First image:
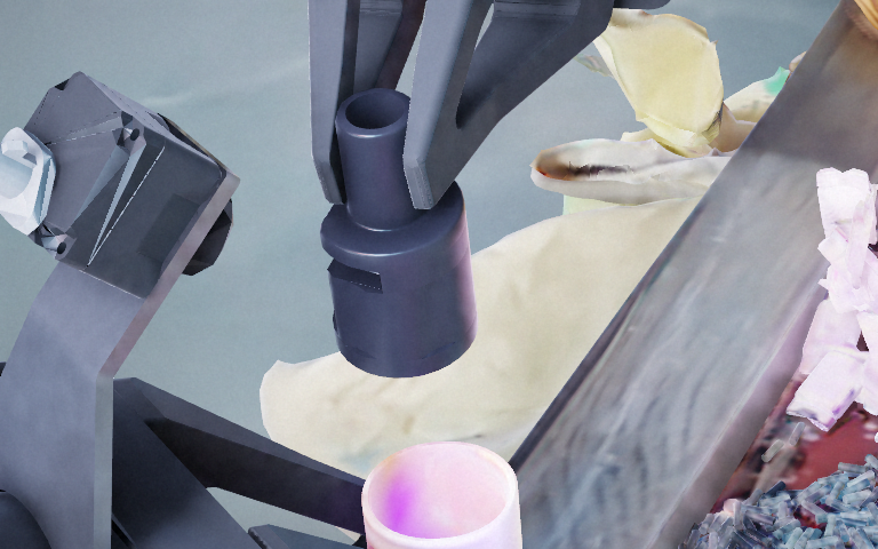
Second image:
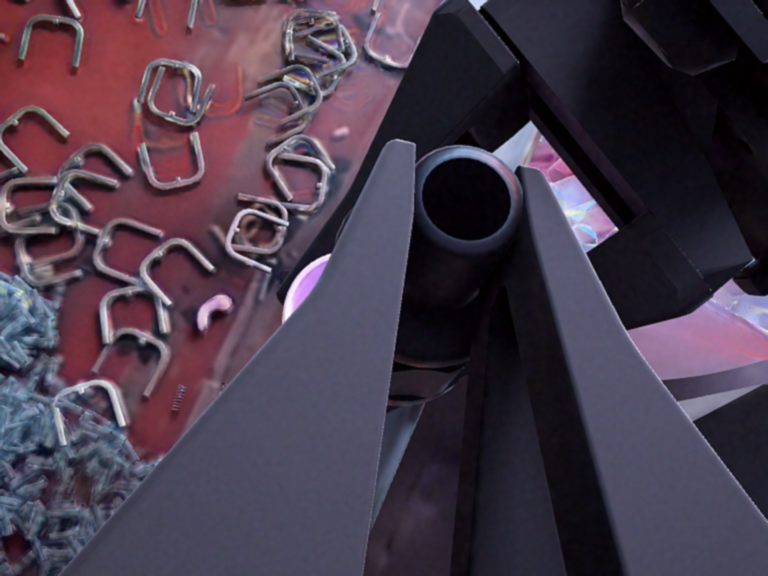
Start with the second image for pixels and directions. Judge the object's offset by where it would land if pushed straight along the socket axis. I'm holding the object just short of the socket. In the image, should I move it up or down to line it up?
up

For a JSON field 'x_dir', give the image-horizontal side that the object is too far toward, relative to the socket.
right

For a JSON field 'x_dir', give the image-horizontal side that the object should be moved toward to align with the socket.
left

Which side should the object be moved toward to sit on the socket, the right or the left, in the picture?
left

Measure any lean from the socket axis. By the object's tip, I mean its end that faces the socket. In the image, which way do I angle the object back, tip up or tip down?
Tip up

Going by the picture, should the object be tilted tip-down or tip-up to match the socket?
tip-up
